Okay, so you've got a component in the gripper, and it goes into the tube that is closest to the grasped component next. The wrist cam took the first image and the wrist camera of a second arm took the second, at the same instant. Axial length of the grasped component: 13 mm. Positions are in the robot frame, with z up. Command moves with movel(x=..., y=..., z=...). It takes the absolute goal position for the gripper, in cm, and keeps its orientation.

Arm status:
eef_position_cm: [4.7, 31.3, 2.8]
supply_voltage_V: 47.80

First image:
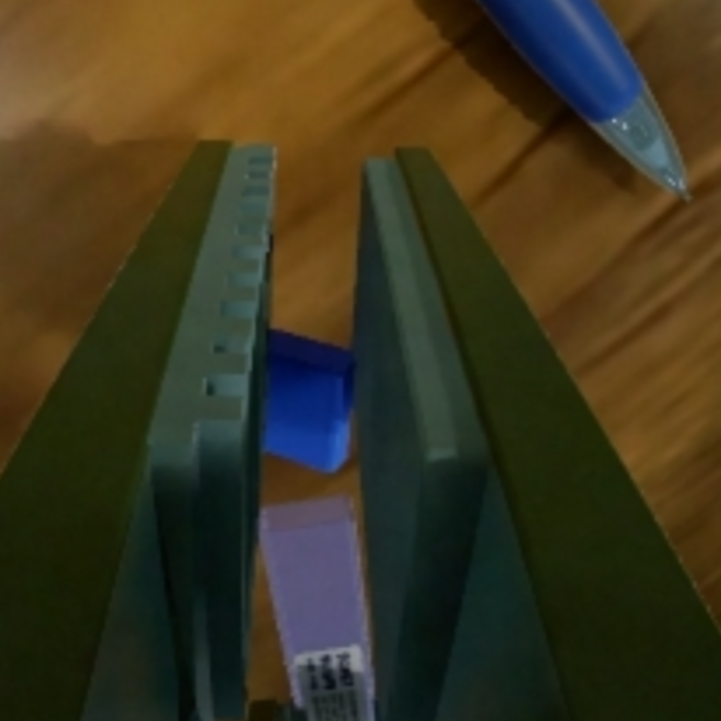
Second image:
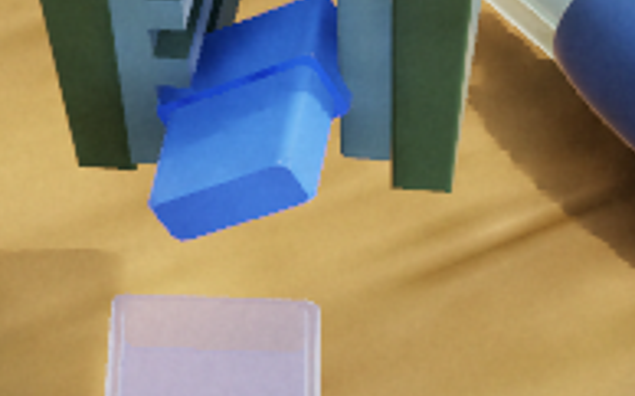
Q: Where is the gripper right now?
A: [4.7, 31.3, 2.8]
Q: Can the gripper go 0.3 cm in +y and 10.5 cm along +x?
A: movel(x=15.2, y=31.6, z=2.8)
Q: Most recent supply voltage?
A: 47.80 V
